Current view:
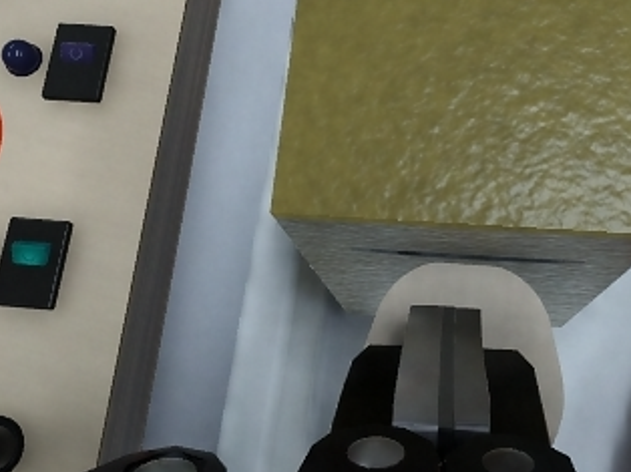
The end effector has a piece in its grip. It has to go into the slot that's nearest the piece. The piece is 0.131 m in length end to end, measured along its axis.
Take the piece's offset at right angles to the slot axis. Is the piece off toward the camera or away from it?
toward
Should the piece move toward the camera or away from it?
away
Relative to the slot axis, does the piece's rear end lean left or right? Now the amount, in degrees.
Left, 1 degree
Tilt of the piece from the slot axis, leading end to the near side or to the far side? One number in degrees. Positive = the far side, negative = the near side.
1
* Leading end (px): [466, 265]
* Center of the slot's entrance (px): [466, 257]
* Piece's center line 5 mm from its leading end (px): [464, 296]
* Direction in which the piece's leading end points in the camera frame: [0.07, -0.94, 0.32]
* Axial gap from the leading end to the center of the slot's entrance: 3 mm
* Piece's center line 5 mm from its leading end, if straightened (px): [464, 296]
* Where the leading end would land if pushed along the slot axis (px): [467, 249]
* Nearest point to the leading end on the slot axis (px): [466, 271]
